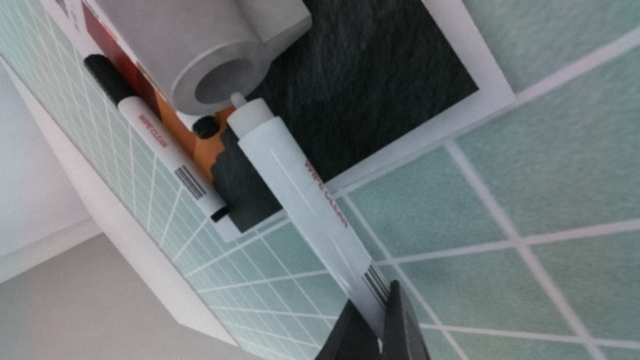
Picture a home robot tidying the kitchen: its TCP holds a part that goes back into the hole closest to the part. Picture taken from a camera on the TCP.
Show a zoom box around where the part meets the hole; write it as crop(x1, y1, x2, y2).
crop(150, 0, 370, 220)
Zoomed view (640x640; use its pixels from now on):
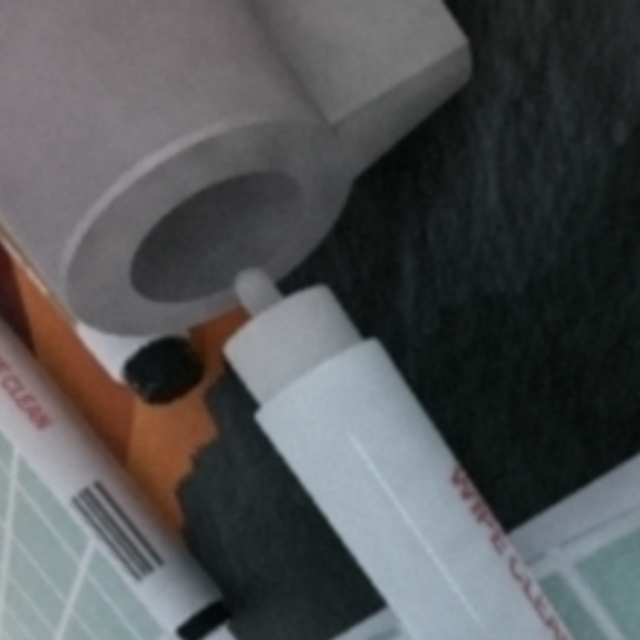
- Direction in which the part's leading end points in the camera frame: [-0.54, -0.82, -0.20]
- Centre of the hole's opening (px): [223, 242]
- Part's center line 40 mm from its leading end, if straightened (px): [460, 578]
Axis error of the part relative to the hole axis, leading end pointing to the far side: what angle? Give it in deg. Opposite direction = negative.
-7
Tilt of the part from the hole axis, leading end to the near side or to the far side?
Near side
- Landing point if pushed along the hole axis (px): [232, 255]
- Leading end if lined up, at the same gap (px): [234, 258]
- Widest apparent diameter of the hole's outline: 197 px
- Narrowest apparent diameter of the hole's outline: 99 px
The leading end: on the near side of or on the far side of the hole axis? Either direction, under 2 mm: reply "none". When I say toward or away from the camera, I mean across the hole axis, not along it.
Far side
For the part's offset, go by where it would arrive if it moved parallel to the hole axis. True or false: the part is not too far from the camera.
False
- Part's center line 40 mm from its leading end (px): [451, 575]
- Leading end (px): [242, 270]
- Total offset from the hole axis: 3.4 mm
